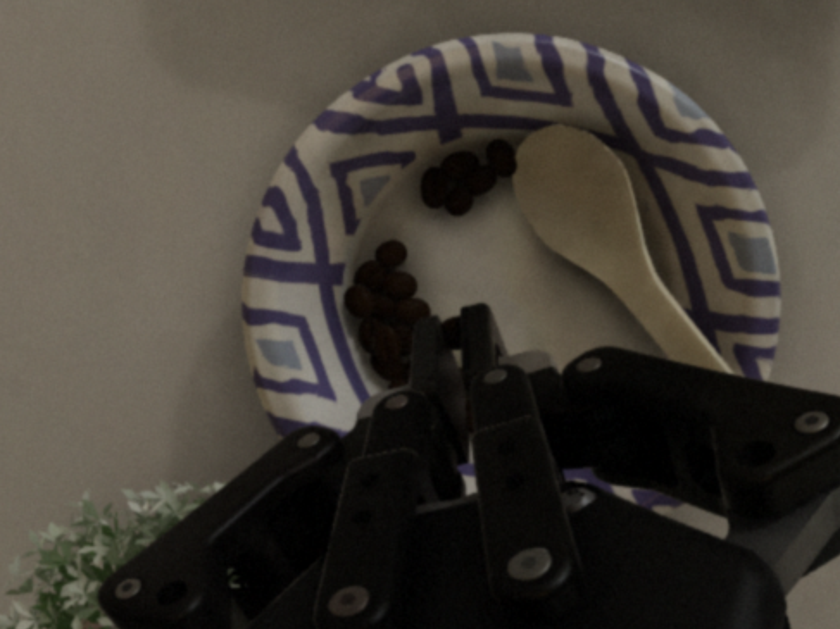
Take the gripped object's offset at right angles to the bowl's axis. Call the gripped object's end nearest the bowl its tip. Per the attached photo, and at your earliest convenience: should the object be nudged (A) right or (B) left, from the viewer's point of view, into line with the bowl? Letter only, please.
A
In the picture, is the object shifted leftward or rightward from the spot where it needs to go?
It's shifted leftward.
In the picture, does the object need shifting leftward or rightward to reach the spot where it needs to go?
It needs shifting rightward.
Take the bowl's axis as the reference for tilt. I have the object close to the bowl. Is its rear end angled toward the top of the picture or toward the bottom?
Bottom
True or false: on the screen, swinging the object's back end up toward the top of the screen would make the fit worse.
False
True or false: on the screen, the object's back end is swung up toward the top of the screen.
False
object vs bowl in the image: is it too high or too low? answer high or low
low
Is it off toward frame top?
No
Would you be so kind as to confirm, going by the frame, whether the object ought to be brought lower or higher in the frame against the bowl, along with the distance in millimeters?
Higher, 5 mm
